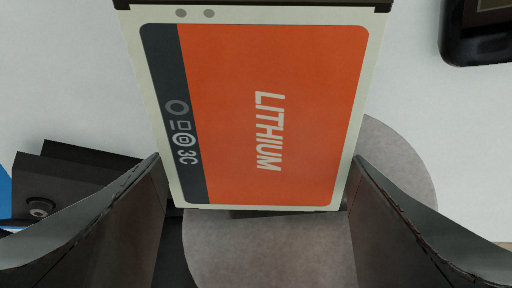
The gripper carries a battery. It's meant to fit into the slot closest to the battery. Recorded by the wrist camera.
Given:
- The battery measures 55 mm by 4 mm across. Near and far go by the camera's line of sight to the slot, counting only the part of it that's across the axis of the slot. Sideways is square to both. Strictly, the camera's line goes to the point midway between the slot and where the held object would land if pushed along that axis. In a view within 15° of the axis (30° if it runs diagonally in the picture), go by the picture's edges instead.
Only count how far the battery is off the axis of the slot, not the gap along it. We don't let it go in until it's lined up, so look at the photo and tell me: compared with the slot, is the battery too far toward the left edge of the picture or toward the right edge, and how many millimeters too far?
Toward the left edge, 13.7 mm
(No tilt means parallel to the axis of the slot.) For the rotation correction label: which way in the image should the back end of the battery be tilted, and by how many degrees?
Left, 12.9°
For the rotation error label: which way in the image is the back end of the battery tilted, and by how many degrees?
Right, 12.9°
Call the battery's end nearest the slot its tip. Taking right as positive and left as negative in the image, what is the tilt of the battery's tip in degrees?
-12.9°
